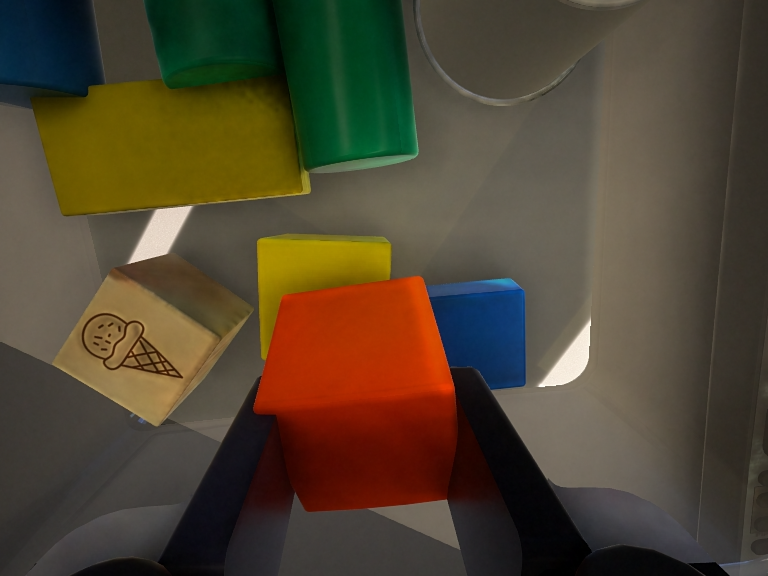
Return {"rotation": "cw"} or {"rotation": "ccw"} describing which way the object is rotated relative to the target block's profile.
{"rotation": "ccw"}
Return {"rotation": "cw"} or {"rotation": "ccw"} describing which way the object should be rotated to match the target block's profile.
{"rotation": "cw"}
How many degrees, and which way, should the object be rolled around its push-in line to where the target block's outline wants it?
12° clockwise.
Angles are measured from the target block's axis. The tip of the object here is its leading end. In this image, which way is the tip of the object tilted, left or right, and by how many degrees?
Left, 4 degrees
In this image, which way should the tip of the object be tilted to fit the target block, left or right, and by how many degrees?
Right, 4 degrees
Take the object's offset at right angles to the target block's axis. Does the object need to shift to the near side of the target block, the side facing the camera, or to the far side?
near
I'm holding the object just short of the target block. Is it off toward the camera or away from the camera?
It's off away from the camera.
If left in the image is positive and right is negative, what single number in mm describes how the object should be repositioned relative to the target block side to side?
+10.7 mm
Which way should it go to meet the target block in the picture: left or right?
Left
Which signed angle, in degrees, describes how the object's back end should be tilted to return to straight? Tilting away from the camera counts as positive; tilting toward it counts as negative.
-21°
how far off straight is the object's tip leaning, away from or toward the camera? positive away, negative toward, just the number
-21°
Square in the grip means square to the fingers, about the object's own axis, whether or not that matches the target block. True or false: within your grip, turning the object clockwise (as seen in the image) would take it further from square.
False
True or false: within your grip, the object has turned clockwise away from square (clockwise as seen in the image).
False
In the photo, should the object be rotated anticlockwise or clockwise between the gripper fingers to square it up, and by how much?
It should be rotated 10° clockwise between the fingers.
